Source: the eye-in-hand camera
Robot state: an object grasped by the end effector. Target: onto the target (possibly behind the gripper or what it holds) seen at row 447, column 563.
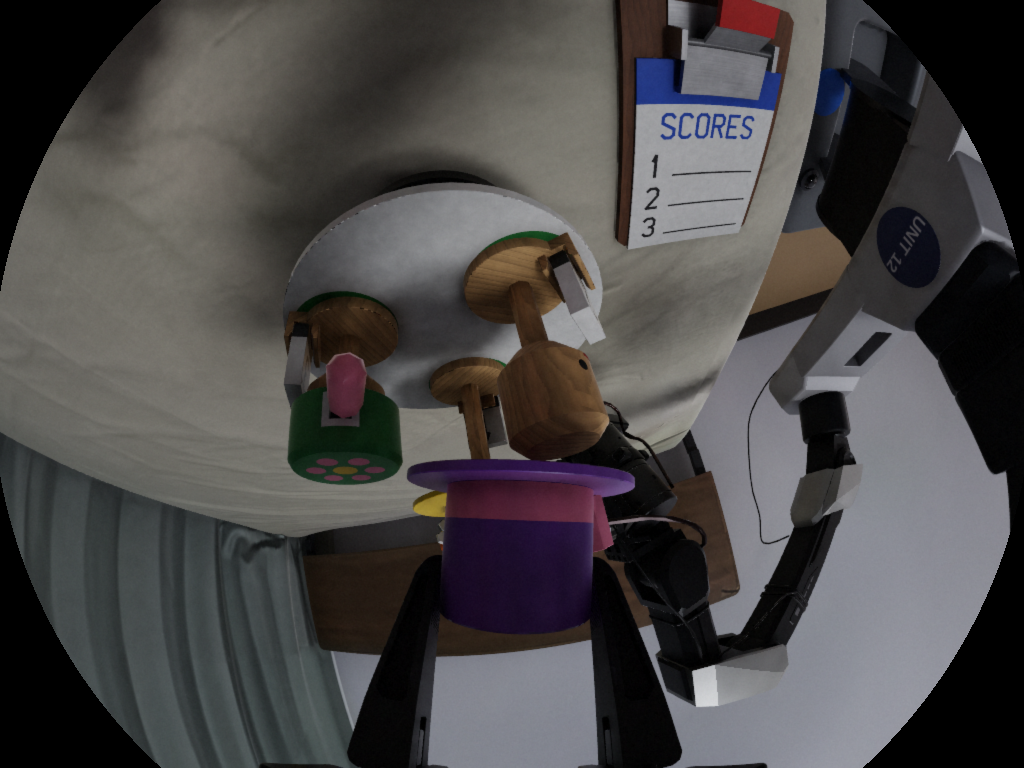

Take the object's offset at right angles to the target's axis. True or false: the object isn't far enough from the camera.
True

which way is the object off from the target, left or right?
left

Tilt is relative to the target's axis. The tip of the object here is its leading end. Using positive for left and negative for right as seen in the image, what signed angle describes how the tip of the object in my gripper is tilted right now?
-14°

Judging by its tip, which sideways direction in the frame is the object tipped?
Right

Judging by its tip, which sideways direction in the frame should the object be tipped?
Left

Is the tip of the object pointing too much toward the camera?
Yes
